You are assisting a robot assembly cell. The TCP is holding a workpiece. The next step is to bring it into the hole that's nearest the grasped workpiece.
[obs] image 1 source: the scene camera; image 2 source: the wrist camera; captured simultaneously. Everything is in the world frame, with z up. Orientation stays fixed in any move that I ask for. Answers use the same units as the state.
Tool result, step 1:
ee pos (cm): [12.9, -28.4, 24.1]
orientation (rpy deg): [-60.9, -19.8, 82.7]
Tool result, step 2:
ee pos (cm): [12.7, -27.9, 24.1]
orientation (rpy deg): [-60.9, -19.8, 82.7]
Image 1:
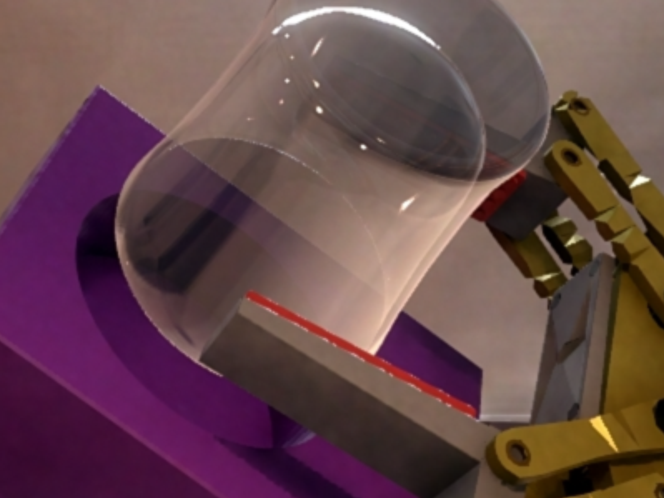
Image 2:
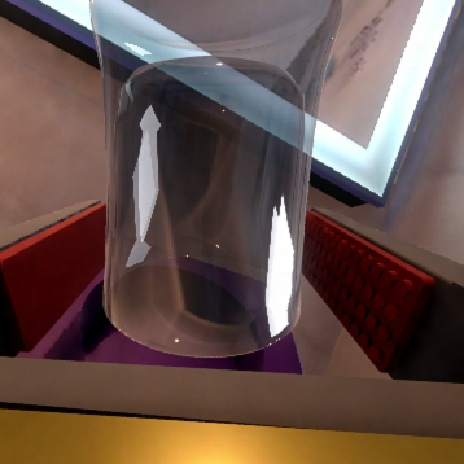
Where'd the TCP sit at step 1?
[12.9, -28.4, 24.1]
